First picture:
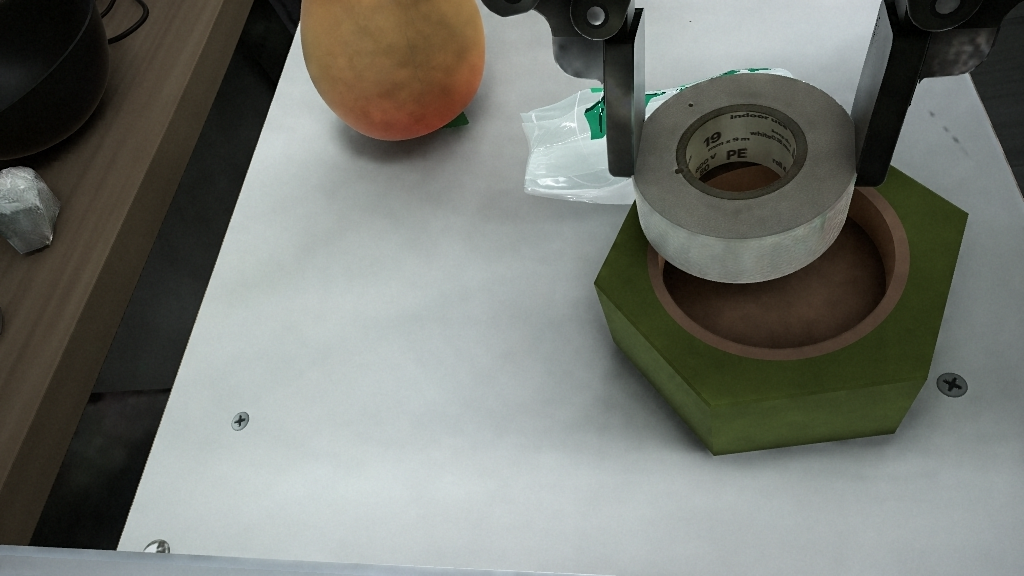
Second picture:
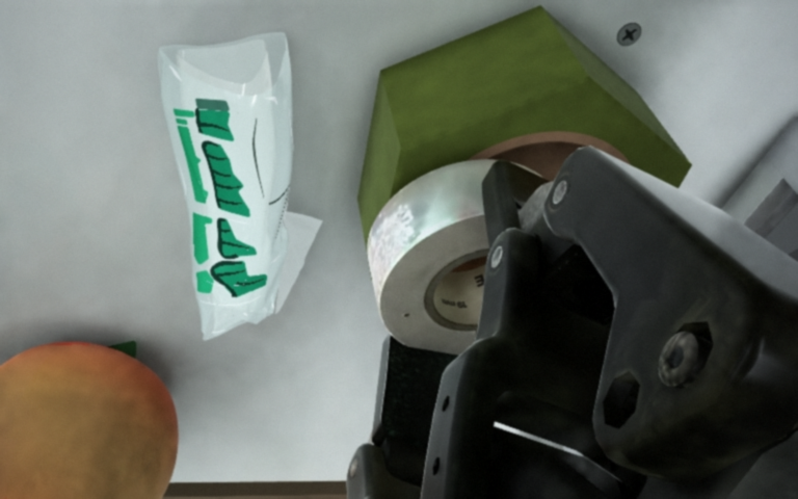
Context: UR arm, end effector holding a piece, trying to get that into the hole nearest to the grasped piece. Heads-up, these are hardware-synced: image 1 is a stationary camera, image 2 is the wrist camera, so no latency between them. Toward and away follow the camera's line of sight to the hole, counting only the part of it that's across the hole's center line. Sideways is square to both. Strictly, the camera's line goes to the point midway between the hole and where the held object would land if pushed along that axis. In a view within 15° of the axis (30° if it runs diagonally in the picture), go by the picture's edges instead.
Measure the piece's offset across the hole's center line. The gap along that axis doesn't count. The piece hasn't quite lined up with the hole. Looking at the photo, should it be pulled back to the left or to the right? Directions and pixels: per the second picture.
It should be pulled back to the right.
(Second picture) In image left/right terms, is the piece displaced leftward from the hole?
Yes
